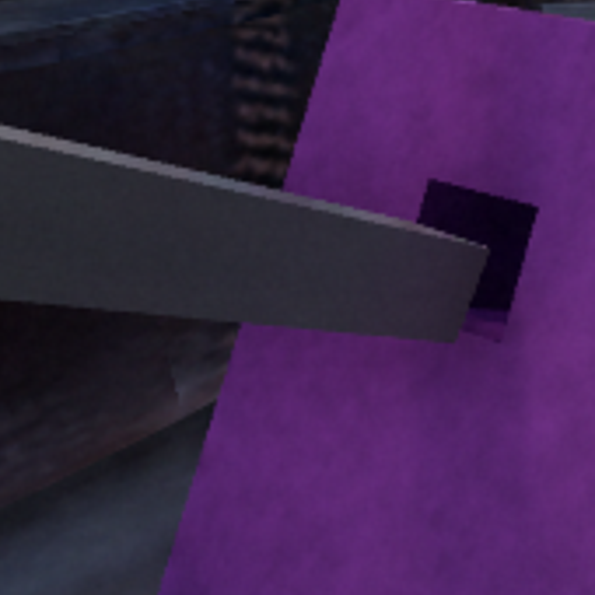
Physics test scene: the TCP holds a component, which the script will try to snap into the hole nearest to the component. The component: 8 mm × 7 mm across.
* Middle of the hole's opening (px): (463, 257)
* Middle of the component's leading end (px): (433, 281)
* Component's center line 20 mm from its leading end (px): (145, 232)
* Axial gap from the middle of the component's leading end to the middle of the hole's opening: 2 mm
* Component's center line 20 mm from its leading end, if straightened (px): (135, 262)
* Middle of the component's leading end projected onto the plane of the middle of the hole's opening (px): (459, 282)

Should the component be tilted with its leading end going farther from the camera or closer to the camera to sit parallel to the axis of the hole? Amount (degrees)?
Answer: Closer, 1°

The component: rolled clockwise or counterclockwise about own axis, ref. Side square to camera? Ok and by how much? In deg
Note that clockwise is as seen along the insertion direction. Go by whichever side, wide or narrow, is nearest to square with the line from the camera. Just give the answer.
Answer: Clockwise, 8°
